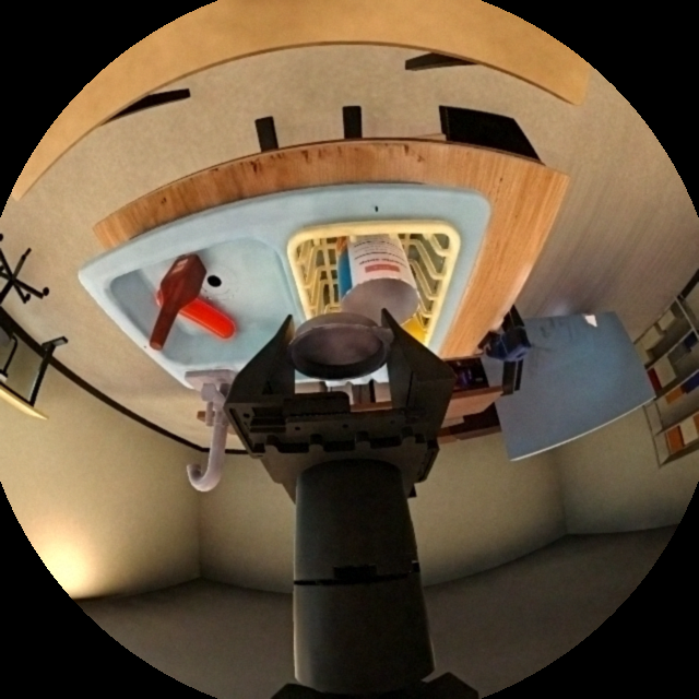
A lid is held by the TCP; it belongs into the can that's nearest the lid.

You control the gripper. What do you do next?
Move the lid 32 mm right and 9 mm to the far side. Then guide it straight in.
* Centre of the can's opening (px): [380, 307]
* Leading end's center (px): [338, 342]
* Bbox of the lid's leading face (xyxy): [293, 311, 382, 364]
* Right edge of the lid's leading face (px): [383, 336]
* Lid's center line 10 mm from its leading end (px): [339, 354]
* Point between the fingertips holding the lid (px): [338, 318]
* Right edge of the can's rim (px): [419, 303]
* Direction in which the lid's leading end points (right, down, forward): [-0.06, -0.83, 0.55]
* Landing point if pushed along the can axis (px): [336, 304]
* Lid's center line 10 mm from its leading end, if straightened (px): [339, 355]
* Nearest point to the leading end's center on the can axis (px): [387, 343]
